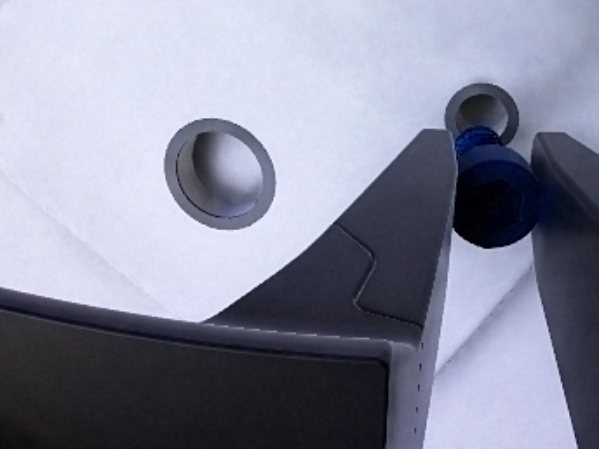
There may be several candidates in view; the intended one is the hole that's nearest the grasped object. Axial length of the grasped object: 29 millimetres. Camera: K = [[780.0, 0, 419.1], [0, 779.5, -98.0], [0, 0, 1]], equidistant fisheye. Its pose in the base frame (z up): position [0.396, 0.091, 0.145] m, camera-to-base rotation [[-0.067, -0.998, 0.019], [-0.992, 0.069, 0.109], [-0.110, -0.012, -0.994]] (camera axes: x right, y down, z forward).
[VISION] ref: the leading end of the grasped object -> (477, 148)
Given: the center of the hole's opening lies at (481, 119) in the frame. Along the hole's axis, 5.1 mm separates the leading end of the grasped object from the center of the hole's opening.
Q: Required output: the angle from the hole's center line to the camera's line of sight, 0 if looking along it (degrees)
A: 15.3 degrees

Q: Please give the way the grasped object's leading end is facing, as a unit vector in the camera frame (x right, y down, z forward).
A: [-0.01, 0.05, 1.00]

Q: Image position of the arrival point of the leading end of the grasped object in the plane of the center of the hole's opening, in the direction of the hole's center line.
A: (478, 139)

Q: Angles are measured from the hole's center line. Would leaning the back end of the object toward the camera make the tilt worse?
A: Yes

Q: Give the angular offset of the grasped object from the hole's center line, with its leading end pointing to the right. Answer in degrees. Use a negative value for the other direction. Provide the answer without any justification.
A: -6.4

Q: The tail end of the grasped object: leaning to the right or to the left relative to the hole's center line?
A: Right

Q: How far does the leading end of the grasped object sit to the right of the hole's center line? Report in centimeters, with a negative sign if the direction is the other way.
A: -0.01

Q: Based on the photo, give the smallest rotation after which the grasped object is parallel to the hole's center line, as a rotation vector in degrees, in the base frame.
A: [-7, -2, 0]

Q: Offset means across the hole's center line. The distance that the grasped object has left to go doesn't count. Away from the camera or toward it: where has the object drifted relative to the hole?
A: Away from it

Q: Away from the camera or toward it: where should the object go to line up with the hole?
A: Toward it
